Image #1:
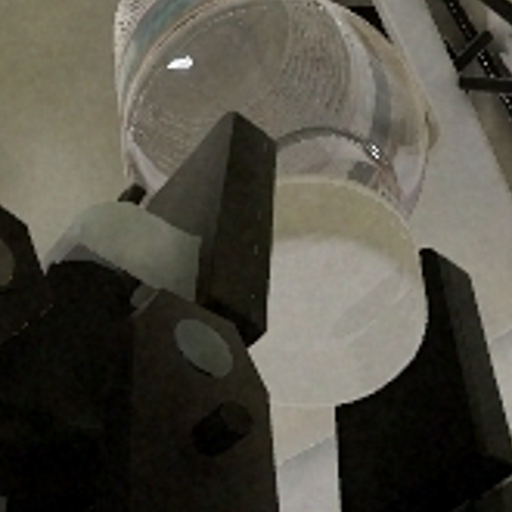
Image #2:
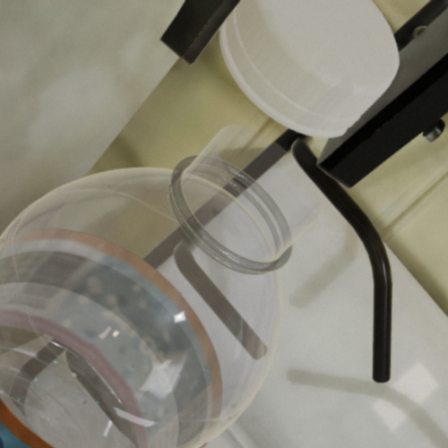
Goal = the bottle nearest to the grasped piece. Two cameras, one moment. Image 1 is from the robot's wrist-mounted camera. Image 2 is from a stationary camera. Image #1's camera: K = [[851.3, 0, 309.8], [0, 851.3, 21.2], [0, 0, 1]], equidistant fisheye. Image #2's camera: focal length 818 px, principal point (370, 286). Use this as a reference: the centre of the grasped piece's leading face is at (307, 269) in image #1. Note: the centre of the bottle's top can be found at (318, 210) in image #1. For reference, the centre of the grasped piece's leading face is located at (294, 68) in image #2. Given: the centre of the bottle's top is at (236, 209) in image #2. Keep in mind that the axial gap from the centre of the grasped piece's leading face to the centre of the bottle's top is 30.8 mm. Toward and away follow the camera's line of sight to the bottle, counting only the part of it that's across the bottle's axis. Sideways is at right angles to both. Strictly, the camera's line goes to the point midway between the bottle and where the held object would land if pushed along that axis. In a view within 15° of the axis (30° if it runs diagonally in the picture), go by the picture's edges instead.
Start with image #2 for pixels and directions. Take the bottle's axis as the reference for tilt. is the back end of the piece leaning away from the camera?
no
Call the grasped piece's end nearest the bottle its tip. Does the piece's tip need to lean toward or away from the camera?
It needs to lean toward the camera.
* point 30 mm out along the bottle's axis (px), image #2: (336, 105)
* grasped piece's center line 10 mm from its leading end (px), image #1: (309, 317)
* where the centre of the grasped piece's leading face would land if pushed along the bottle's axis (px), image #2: (193, 182)
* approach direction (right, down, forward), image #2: [-0.67, 0.58, 0.47]
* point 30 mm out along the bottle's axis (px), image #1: (371, 290)
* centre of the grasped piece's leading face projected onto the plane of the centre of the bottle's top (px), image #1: (264, 188)
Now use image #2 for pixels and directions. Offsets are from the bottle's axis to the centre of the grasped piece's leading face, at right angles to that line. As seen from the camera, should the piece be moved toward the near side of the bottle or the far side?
far
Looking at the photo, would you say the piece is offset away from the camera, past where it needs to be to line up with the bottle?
No
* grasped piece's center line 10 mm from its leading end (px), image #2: (326, 30)
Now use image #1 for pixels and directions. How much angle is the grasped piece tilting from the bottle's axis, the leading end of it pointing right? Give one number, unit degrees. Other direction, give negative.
15
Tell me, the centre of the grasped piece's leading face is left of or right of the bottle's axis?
left
